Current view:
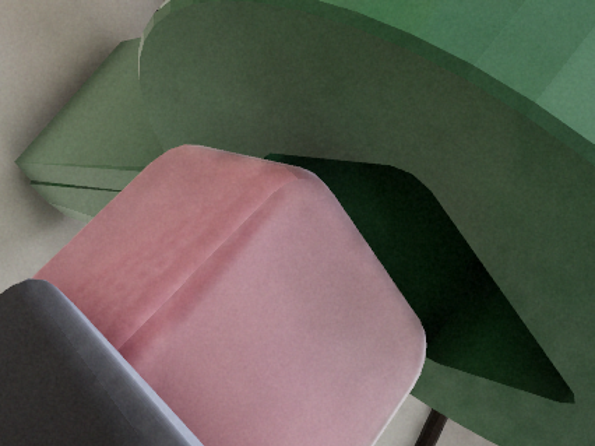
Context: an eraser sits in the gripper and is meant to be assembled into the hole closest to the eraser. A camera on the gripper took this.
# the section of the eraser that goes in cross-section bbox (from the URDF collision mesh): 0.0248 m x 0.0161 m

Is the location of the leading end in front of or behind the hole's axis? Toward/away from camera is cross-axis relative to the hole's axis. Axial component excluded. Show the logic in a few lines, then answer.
Leading end at (315,230), hole at (417,279)
Gap along the axis ≈ 3.7 mm
Pushed straight in, it lands at (343,195)
Its miss has a component of 22.8 px toward the viewer
Scale that way ≈ 4.82 px/mm
Offset = 22.8 / 4.82 = 4.7 mm
Answer: in front

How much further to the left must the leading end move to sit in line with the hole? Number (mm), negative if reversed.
-8.5

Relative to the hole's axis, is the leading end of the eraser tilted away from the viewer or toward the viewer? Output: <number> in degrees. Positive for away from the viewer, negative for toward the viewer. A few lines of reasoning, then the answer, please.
If it were straight, the eraser would be seen about 70° from end-on
It's seen about 71° from end-on
Its rear end leans 71 - 70 = 1° away from the viewer, so its leading end points toward the viewer
Answer: -1

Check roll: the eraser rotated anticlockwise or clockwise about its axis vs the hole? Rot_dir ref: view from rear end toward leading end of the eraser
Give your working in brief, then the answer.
Across its leading end, its midline runs from (246,139) to (374,310)
Matched to the hole, that would run from (240,138) to (381,312)
So it's rolled about 5° clockwise
Answer: clockwise
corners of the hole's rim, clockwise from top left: (253,151), (414,167), (585,410), (419,357)
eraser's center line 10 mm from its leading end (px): (233,331)
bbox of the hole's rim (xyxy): [253, 151, 585, 410]
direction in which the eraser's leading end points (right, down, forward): [0.63, -0.76, 0.16]
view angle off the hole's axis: 69°
